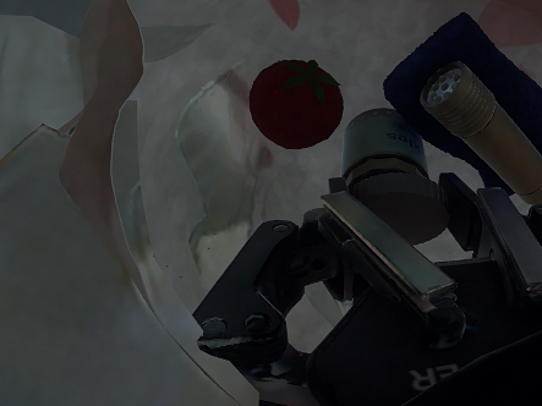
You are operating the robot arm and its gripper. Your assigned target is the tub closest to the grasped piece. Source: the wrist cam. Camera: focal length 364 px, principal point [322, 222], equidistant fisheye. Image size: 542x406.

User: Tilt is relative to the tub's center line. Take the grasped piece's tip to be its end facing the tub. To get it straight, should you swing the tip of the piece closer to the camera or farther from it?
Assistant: farther
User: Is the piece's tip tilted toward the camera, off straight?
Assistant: Yes.
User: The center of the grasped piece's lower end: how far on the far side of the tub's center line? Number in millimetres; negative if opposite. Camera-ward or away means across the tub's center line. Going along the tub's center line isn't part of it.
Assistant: -6.2
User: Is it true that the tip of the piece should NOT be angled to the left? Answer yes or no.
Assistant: no
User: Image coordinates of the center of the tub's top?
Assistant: [385, 200]
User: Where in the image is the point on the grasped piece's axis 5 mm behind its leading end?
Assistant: [395, 214]
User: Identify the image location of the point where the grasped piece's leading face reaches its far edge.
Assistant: [396, 230]
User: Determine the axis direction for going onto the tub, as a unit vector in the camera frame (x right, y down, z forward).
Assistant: [0.08, -0.76, 0.65]
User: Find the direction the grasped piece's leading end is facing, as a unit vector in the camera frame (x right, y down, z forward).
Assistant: [0.08, -0.86, 0.50]
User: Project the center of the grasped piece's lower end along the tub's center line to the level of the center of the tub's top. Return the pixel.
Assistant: [394, 191]
